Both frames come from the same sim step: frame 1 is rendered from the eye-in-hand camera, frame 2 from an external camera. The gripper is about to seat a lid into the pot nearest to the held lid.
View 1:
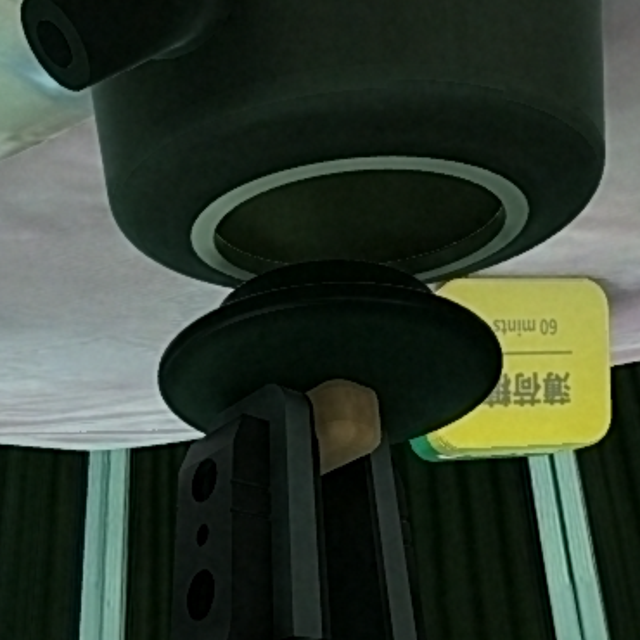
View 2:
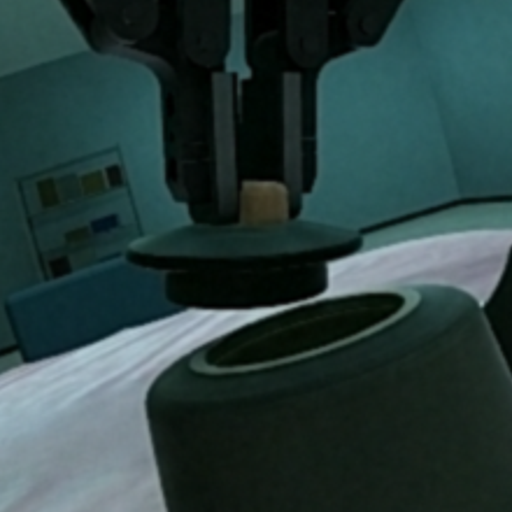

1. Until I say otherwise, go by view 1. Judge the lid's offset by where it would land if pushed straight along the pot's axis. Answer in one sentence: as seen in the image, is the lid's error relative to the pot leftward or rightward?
Its error is leftward.
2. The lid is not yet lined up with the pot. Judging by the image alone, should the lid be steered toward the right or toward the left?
Toward the right
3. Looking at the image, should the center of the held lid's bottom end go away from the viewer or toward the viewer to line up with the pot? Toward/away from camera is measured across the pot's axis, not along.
Toward
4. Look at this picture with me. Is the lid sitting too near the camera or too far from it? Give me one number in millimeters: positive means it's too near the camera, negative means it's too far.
-14.1 mm
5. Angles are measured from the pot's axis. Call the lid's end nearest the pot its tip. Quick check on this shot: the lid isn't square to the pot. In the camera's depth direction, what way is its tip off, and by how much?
Away from the camera, 14.5°
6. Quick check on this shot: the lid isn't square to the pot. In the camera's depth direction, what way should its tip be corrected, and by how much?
Toward the camera, 14.5°
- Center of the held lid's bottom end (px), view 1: (328, 323)
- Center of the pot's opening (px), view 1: (360, 237)
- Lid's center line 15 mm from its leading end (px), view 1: (332, 398)
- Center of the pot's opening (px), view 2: (303, 326)
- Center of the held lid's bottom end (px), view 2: (246, 289)
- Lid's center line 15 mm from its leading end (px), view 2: (243, 231)
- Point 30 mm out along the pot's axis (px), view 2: (268, 205)
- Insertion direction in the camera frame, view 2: [0.25, 0.94, 0.21]
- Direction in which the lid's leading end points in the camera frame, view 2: [0.00, 0.97, 0.23]
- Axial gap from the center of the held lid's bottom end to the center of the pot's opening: 11.0 mm
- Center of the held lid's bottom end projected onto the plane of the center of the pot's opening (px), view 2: (258, 330)
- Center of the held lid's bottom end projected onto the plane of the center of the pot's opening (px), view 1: (324, 268)
